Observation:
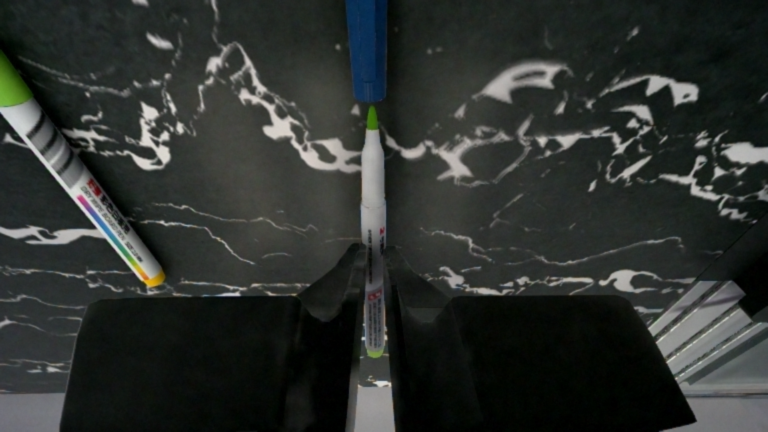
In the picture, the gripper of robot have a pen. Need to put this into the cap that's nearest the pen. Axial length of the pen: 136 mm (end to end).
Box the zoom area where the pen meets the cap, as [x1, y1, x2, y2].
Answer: [320, 70, 440, 190]
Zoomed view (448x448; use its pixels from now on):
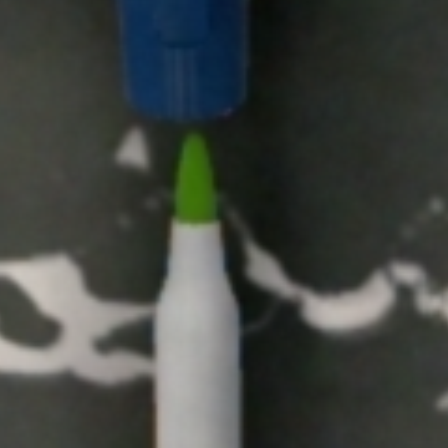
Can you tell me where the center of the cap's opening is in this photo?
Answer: (186, 95)
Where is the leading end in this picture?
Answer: (194, 133)
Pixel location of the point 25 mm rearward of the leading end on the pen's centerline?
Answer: (198, 389)
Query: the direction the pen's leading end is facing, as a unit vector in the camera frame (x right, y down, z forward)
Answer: [0.01, -0.82, -0.58]
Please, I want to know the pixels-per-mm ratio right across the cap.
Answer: 11.1
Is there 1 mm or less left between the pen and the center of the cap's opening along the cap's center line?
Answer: Yes
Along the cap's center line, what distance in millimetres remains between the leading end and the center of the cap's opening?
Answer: 1 mm
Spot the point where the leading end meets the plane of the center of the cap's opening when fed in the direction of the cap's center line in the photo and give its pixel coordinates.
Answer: (194, 125)
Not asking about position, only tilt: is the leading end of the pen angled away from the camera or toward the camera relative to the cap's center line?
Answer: Away
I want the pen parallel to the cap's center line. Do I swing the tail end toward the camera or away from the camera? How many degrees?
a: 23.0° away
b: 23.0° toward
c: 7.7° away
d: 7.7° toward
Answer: c
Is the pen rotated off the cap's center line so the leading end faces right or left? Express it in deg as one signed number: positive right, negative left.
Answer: 1.3
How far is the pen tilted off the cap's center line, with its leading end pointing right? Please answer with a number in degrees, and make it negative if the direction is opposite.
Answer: 1.3
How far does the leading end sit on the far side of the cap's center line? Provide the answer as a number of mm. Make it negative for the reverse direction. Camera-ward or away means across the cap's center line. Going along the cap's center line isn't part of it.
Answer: -6
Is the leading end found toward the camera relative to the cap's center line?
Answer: Yes
